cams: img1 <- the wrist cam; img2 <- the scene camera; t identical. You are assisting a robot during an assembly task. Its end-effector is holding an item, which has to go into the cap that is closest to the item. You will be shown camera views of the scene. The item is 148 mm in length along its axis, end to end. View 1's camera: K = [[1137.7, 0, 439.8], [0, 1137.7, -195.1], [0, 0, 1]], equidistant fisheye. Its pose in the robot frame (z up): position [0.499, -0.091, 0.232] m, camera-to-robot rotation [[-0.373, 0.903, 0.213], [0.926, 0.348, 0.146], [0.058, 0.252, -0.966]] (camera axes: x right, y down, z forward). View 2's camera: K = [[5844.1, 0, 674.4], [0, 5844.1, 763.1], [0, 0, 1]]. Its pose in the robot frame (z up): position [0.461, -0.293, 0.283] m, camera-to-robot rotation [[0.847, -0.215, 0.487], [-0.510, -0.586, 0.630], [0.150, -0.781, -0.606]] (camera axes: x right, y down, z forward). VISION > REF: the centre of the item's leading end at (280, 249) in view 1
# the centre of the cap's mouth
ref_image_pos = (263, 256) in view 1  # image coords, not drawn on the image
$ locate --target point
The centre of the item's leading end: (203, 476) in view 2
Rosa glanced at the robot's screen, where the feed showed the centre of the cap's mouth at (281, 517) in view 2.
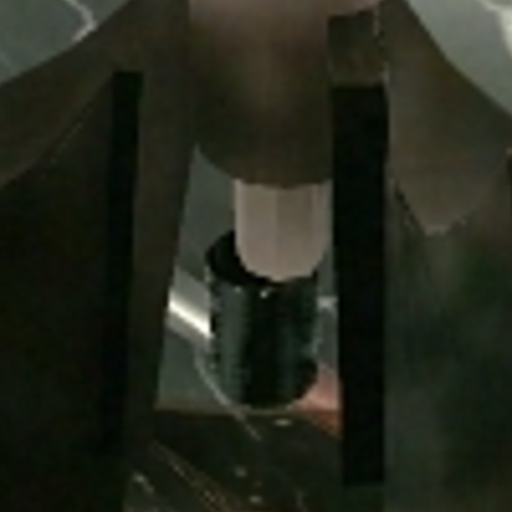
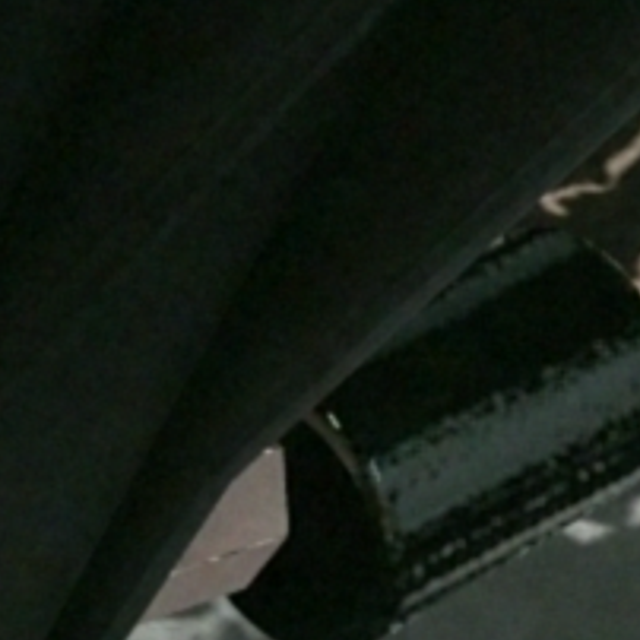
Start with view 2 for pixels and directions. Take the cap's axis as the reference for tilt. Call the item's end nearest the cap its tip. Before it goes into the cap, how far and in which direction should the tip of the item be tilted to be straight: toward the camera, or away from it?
7° toward the camera

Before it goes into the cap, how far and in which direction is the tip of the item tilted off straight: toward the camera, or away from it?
7° away from the camera

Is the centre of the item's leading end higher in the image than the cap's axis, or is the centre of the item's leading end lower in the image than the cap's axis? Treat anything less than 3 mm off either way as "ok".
higher

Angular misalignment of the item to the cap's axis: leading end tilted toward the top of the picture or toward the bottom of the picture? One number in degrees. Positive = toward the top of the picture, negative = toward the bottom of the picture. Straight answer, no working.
-7
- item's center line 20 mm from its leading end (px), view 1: (280, 148)
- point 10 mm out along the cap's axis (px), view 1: (262, 202)
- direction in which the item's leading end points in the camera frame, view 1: [-0.08, 0.91, 0.40]
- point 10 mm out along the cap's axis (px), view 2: (155, 586)
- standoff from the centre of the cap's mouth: 0.4 cm
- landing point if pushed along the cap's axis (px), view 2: (250, 451)
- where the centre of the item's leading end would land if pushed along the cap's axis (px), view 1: (280, 269)
